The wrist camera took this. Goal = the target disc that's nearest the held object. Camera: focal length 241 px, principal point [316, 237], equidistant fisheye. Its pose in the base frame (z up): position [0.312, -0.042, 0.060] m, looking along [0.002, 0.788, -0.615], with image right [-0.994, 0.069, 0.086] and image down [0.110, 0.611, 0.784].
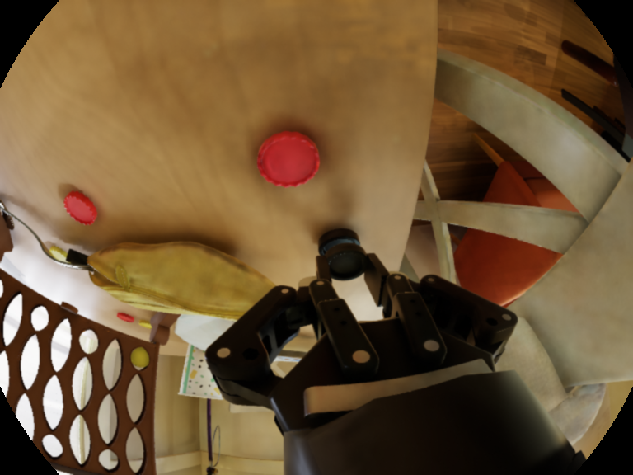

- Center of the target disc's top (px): [339, 249]
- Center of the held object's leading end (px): [345, 259]
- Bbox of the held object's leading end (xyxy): [323, 242, 366, 273]
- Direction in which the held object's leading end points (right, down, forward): [-0.03, -0.63, 0.77]
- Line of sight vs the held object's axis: 45°
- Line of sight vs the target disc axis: 56°
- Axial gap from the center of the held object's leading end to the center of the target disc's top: 9 mm
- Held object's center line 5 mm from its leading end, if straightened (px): [346, 264]
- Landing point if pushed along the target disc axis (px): [343, 249]
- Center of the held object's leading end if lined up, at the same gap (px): [341, 259]
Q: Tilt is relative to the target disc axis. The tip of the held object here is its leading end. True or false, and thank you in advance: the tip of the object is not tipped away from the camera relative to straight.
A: False
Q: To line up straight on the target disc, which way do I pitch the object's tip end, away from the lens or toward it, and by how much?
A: Toward the lens, 13°
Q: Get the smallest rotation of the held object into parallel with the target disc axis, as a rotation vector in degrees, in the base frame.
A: [-13, -2, 0]
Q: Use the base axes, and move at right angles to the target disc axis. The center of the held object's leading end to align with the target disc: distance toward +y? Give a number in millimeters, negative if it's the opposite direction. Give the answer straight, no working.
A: 0
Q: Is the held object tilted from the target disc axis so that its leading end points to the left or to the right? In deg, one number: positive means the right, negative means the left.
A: 1
